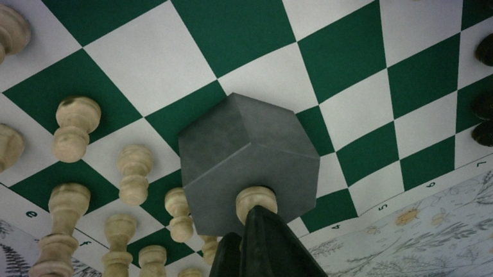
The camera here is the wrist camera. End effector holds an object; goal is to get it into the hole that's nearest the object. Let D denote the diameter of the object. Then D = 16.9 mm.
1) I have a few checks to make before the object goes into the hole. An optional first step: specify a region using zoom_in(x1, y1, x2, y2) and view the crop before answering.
zoom_in(190, 140, 290, 240)
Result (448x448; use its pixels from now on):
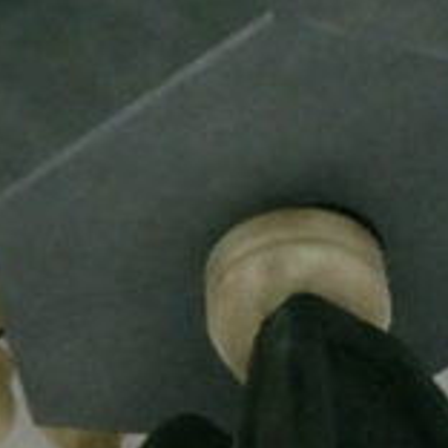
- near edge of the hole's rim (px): (277, 209)
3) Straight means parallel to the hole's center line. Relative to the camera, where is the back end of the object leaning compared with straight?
Toward the camera
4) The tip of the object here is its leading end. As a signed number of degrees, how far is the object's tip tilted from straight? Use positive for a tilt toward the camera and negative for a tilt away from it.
-6.9°
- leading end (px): (294, 270)
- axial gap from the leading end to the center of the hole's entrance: 2.2 mm
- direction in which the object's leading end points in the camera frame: [-0.05, -0.57, 0.82]
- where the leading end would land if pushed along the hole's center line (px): (288, 252)
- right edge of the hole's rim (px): (382, 239)
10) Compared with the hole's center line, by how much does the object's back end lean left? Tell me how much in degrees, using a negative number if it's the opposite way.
8.1
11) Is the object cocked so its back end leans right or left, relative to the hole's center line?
left
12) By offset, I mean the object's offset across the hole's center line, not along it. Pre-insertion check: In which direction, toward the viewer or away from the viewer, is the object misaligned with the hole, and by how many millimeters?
Toward the viewer, 2.5 mm
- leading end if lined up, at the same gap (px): (300, 284)
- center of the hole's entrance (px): (295, 266)
